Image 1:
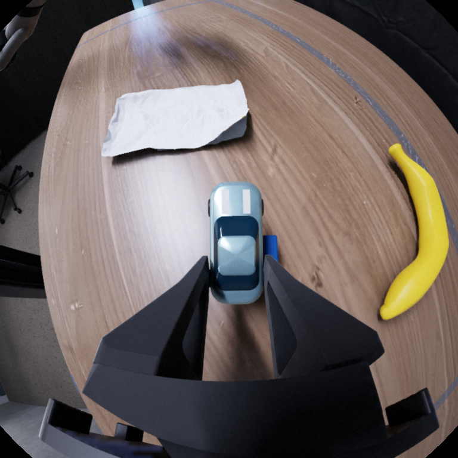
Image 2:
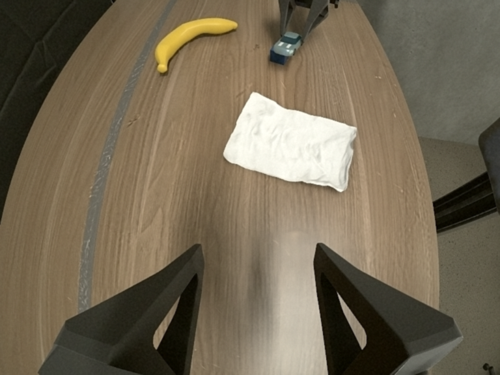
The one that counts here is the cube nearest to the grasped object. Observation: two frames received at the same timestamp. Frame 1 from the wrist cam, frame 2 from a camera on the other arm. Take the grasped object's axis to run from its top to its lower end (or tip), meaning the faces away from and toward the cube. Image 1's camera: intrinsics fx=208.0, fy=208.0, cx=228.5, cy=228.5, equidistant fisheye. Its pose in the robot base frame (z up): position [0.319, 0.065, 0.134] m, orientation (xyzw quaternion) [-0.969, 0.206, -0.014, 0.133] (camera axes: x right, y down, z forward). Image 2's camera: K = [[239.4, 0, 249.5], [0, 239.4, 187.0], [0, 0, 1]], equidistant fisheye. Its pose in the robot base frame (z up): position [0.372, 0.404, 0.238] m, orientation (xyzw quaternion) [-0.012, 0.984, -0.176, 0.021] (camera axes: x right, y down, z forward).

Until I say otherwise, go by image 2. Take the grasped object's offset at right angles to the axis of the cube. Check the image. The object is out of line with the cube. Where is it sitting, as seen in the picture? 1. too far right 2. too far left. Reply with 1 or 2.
1
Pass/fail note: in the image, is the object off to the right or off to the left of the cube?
Off to the right
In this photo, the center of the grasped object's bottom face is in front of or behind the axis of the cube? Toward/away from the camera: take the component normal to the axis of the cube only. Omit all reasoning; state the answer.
in front
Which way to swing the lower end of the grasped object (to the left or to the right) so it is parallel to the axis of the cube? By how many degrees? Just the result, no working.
2 degrees right
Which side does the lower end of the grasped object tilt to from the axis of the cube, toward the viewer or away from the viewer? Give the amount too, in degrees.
10 degrees toward
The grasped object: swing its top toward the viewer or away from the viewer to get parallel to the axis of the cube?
toward
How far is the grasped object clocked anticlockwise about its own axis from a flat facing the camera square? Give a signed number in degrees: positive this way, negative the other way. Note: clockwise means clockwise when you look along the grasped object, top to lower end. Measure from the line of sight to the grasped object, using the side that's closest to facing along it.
-15
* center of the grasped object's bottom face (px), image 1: [235, 243]
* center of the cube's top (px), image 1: [259, 253]
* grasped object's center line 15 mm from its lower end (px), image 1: [236, 242]
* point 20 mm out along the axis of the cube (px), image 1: [263, 248]
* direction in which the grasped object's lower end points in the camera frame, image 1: [0.01, 0.09, 1.00]
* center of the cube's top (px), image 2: [280, 47]
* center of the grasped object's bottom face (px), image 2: [288, 47]
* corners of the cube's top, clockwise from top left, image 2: [275, 41], [290, 45], [285, 54], [269, 49]
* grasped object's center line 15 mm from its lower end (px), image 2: [289, 39]
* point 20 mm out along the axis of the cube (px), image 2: [280, 37]
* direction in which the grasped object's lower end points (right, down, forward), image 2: [-0.03, 0.50, 0.87]
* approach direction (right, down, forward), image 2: [0.04, 0.35, 0.94]
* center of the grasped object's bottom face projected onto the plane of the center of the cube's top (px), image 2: [288, 52]
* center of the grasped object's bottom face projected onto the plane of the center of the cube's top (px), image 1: [235, 245]
